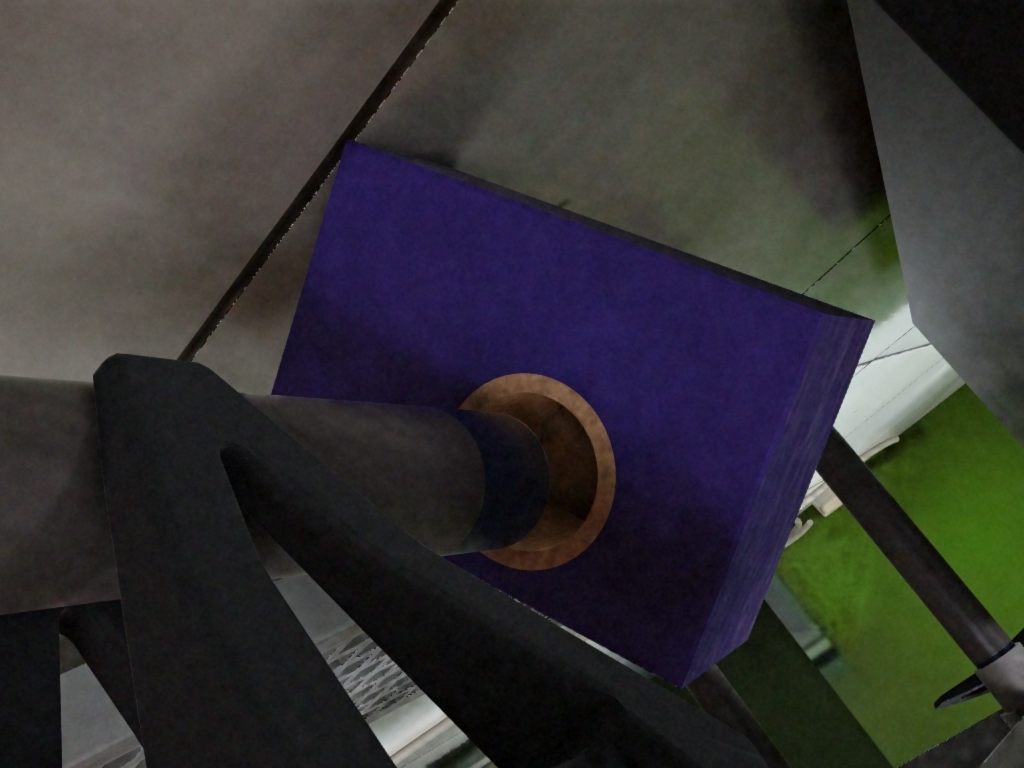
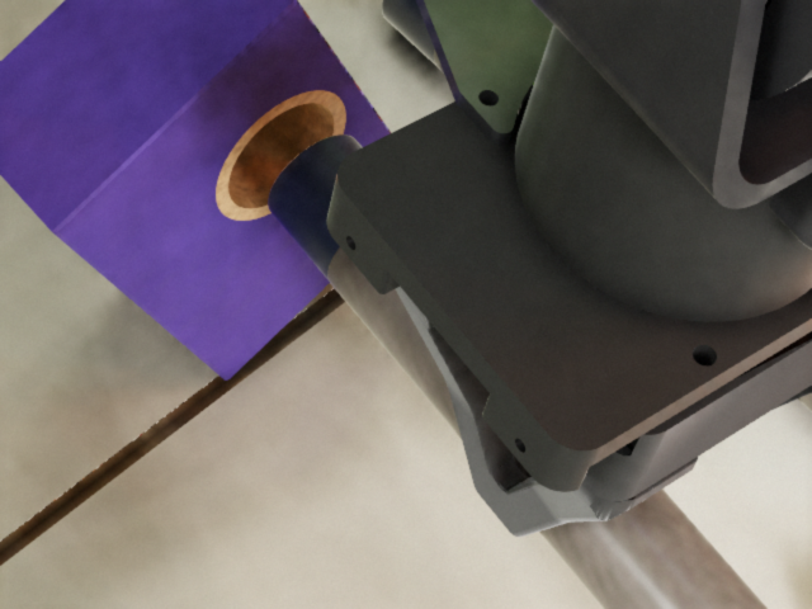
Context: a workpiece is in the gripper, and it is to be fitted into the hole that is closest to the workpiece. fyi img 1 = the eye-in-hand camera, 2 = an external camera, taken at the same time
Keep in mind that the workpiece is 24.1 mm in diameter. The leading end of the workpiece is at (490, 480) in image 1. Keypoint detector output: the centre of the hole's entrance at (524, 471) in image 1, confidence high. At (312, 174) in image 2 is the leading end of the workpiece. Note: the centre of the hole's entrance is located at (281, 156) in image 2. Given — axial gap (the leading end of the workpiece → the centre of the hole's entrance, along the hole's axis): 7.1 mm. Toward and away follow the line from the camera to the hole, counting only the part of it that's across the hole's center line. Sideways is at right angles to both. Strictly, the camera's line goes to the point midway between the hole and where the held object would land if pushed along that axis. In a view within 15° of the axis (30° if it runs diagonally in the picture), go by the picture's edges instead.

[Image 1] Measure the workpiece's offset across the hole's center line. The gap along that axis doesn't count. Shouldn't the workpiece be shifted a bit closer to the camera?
Yes

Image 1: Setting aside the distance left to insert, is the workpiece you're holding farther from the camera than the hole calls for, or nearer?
Farther

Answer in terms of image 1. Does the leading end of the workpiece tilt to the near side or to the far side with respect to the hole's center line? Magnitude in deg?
0°

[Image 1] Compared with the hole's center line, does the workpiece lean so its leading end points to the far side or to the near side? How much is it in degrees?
0°

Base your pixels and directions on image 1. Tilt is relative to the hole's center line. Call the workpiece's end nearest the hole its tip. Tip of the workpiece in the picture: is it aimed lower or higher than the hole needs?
lower

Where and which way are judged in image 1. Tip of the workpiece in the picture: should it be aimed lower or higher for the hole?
higher
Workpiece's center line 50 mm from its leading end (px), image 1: (306, 485)
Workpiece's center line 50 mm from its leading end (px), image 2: (454, 339)
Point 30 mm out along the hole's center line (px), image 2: (369, 244)
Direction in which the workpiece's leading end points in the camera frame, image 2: [-0.60, -0.70, 0.38]
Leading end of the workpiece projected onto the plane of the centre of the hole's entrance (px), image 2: (292, 154)
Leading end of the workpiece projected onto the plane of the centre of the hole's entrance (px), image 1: (510, 476)
